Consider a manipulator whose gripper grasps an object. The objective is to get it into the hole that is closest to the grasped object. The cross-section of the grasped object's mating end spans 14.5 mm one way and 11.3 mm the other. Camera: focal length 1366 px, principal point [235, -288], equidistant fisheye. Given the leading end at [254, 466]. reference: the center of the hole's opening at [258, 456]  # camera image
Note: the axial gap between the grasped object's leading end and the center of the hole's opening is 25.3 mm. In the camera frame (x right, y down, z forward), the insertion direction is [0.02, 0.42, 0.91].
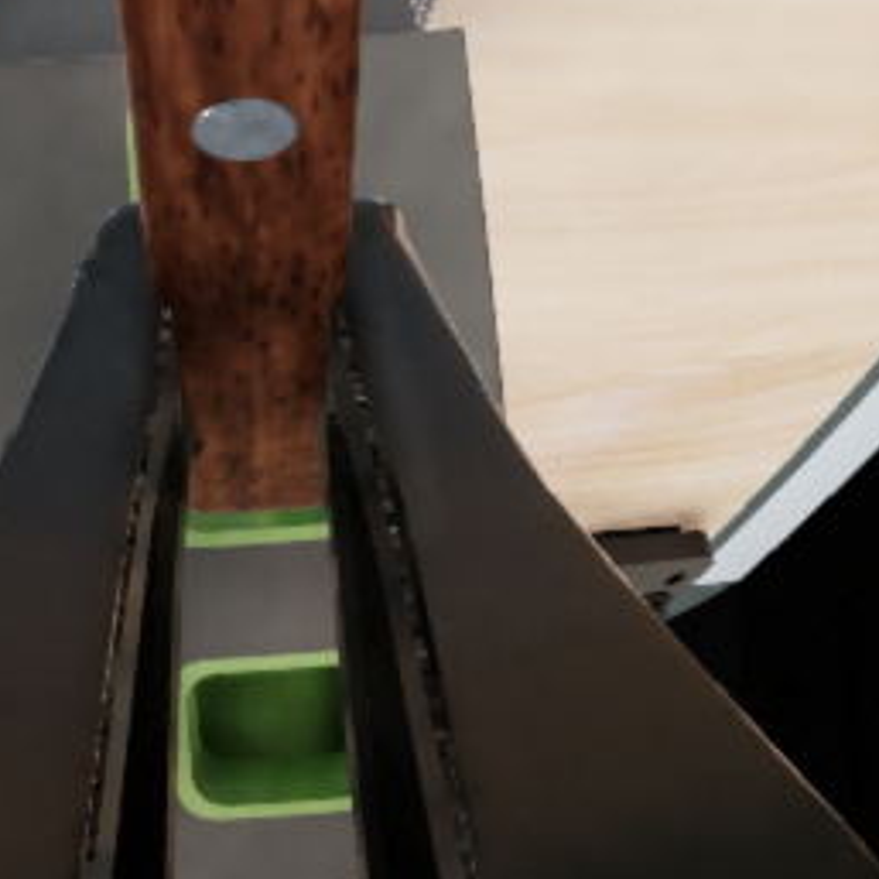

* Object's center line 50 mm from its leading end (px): [245, 183]
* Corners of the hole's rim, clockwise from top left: [161, 389], [343, 375], [356, 521], [171, 534]
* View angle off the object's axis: 21°
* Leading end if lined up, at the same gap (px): [256, 485]
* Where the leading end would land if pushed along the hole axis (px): [256, 441]
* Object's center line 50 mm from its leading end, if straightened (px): [248, 563]

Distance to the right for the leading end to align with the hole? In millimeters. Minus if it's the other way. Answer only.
0.2

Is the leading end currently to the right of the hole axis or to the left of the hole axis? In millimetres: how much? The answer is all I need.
Left, 0.2 mm

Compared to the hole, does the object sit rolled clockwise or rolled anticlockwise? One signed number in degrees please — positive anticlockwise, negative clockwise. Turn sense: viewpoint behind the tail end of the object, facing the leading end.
-1

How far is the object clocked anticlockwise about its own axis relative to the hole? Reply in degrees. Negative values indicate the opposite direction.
-1

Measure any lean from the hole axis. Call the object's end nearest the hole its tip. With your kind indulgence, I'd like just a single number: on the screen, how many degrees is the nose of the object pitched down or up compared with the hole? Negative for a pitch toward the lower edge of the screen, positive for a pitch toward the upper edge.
-28°

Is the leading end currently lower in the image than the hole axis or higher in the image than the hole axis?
Higher

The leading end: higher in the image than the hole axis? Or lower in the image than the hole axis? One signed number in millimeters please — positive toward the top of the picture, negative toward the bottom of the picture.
1.8
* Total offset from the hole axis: 1.8 mm
